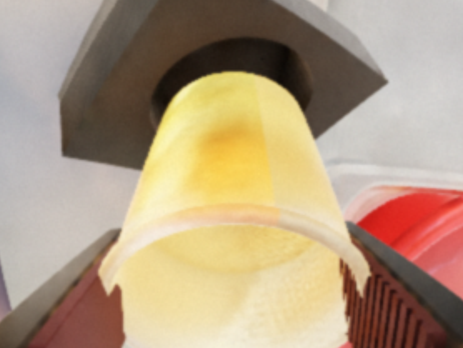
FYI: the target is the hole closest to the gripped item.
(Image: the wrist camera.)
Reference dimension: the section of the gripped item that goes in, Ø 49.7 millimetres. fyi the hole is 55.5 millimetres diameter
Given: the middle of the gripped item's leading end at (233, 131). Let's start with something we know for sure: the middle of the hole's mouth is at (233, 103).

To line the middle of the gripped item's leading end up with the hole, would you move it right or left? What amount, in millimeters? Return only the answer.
3.1 mm right
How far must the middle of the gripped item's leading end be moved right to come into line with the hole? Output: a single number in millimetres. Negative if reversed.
3.1
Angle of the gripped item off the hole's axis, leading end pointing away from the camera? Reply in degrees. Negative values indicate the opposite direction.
17
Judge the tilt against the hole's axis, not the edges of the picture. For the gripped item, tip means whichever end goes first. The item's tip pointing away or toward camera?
away
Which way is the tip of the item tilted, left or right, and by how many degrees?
Right, 10 degrees
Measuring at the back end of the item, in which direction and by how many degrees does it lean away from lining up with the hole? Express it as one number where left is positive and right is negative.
+10°
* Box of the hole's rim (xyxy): [150, 37, 313, 155]
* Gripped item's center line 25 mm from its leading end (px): (234, 178)
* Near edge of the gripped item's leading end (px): (214, 71)
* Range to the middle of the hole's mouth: 15.4 cm
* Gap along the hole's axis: 11.0 mm
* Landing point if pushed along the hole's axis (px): (225, 108)
